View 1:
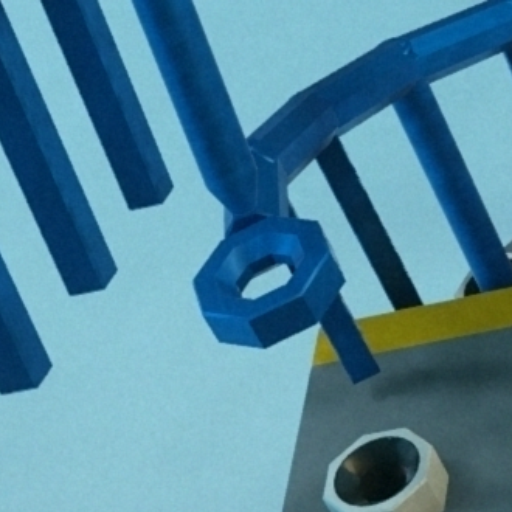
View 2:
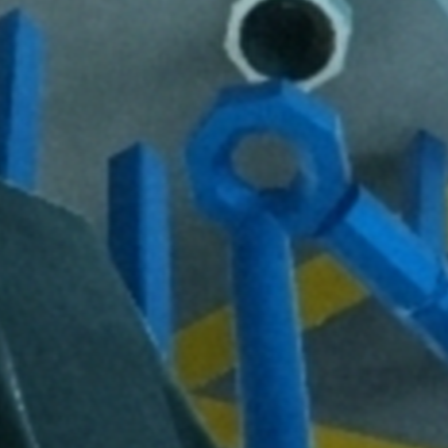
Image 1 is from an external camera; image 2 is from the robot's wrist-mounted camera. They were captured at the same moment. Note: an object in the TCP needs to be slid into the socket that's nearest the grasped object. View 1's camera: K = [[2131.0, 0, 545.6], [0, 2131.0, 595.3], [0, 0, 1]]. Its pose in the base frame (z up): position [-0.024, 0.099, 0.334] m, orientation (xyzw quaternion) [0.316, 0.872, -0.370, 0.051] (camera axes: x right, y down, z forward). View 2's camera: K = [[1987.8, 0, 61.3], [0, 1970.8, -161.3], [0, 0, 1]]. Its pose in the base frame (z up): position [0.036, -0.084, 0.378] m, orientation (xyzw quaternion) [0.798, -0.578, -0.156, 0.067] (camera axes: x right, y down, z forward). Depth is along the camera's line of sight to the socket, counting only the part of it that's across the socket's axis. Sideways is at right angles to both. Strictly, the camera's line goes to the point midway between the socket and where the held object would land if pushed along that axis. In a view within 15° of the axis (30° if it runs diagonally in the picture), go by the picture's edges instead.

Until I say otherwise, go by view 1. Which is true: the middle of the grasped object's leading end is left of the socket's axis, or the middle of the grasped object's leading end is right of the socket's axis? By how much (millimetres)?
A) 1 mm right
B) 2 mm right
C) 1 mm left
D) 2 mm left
B
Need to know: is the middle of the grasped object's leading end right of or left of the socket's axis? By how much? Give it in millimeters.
2 mm right
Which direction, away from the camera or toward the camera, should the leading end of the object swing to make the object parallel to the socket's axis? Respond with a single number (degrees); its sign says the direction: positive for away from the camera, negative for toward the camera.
13
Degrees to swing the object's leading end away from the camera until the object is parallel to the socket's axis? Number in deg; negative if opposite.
13
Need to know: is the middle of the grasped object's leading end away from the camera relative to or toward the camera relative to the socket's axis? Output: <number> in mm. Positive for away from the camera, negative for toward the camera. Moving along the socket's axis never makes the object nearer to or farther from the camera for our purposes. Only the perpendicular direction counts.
1
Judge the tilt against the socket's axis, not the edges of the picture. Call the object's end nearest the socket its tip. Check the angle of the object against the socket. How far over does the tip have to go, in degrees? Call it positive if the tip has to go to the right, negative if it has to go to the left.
+8°
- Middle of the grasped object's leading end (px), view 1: (244, 210)
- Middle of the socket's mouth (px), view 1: (260, 266)
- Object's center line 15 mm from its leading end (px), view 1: (194, 84)
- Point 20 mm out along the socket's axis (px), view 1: (180, 128)
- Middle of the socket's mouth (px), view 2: (263, 171)
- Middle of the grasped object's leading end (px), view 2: (256, 218)
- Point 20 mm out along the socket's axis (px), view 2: (246, 267)
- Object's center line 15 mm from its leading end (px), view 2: (265, 325)
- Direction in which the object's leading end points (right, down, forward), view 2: [0.02, -0.50, 0.87]
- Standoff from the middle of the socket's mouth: 7 mm
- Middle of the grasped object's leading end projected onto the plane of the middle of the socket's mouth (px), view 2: (261, 186)
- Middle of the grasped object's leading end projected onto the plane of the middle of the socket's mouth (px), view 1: (270, 256)
